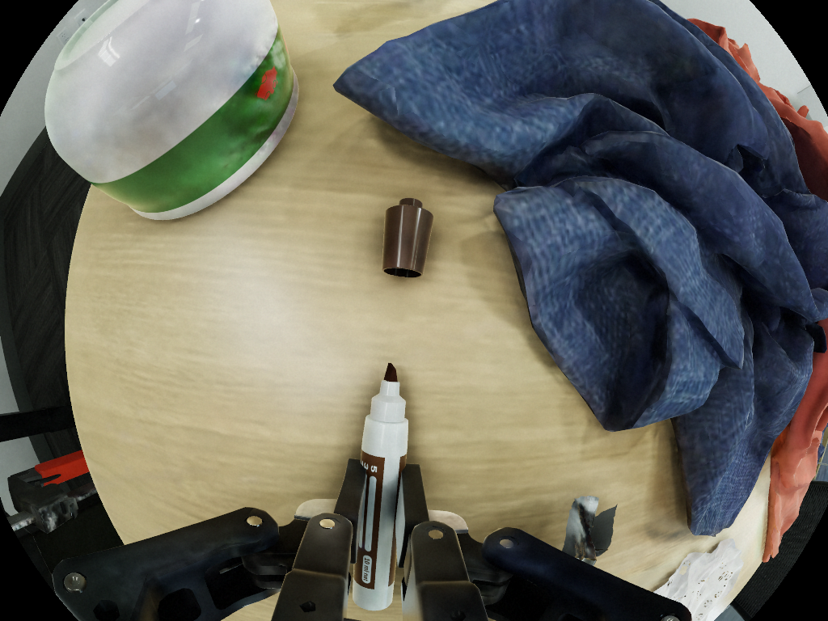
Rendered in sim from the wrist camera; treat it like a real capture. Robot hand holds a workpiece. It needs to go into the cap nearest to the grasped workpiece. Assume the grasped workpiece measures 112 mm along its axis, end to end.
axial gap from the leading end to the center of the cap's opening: 33.3 mm
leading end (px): (391, 363)
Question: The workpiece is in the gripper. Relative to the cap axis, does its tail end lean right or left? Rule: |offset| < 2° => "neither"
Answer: neither
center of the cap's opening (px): (402, 272)
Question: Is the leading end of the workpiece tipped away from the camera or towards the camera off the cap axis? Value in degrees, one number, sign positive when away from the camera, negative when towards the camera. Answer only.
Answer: 1
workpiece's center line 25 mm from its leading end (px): (385, 429)
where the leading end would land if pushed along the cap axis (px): (401, 273)
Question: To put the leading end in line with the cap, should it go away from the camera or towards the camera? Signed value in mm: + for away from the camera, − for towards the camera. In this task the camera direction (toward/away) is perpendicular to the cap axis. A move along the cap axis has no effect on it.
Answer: -2.0
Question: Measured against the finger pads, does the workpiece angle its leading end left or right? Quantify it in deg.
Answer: 1° left
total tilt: 1°
